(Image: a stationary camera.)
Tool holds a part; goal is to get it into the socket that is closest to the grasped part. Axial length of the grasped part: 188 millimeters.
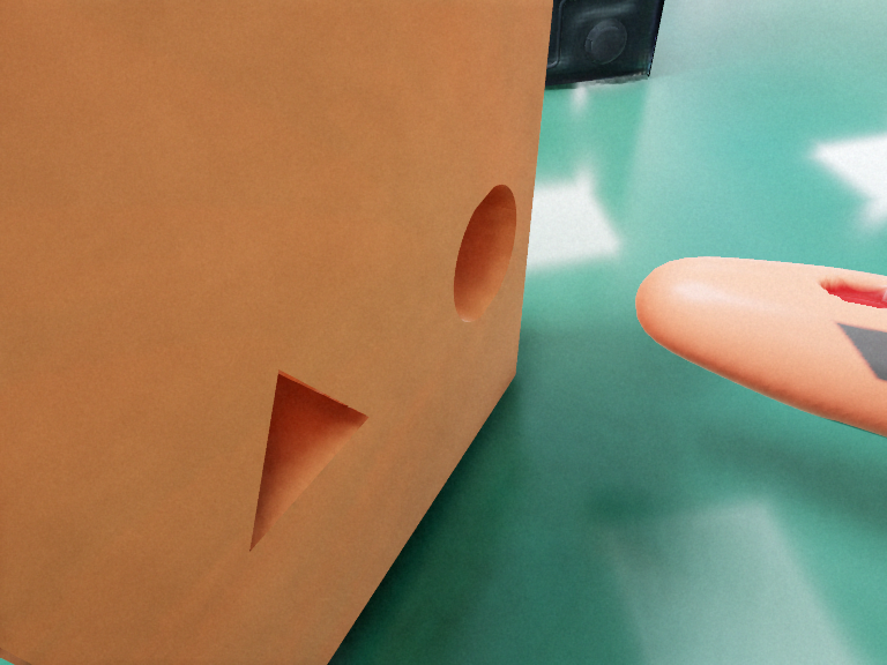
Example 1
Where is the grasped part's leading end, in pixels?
(637, 292)
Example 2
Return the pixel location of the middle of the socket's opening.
(487, 256)
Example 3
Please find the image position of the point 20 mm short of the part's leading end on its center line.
(755, 323)
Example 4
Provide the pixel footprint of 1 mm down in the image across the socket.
5.2
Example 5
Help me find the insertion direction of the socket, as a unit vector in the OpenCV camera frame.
[-0.86, -0.31, 0.40]
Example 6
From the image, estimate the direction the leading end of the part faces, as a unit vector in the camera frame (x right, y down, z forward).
[-0.86, -0.30, 0.40]
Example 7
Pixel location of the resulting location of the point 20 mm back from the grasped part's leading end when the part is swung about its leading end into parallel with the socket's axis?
(754, 323)
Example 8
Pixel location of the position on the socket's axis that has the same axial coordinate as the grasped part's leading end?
(631, 295)
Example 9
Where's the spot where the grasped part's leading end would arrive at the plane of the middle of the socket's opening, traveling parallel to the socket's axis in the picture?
(504, 256)
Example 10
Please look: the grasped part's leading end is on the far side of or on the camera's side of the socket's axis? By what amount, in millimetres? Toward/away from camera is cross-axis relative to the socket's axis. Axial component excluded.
10 mm to the far side
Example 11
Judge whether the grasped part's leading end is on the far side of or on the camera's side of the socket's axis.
far side
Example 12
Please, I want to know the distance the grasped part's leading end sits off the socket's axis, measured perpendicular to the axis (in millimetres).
10
